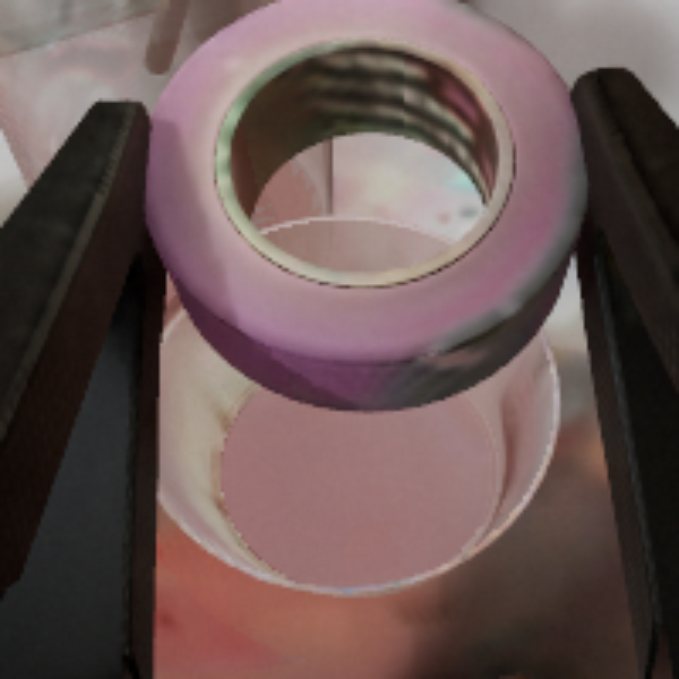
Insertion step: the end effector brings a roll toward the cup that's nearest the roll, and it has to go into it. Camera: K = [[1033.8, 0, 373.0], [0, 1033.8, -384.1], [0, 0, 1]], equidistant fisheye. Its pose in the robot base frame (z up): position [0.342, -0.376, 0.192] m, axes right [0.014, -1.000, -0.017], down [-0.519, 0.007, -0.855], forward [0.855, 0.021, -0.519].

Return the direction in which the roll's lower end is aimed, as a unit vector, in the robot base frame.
[-0.02, -0.01, -1.00]
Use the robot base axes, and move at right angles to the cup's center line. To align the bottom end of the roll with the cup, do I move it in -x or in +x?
-x
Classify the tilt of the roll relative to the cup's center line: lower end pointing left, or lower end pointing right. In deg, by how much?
0°
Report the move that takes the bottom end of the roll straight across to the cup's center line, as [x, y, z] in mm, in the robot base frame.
[-10.2, 3.7, 0.0]
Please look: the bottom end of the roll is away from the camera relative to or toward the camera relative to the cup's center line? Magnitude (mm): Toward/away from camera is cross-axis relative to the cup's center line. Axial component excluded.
away, 9.7 mm
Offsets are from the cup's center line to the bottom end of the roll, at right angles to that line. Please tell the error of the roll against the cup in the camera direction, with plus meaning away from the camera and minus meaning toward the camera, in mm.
+9.7 mm
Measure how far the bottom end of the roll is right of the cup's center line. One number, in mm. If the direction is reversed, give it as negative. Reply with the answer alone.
4.8
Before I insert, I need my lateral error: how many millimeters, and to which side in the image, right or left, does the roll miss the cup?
4.8 mm, right
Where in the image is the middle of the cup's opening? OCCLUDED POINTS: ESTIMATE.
(343, 394)
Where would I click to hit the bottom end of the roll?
(369, 229)
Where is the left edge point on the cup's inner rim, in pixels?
(133, 401)
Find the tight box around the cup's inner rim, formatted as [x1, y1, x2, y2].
[135, 219, 552, 584]
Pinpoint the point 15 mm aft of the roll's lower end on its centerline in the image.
(364, 164)
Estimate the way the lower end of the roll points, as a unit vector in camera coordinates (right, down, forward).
[0.02, 0.86, 0.50]
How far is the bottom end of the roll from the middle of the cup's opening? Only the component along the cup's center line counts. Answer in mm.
32.4 mm
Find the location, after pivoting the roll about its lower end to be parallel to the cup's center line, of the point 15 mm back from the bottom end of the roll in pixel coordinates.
(365, 166)
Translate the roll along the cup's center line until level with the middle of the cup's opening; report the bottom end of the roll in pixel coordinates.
(374, 325)
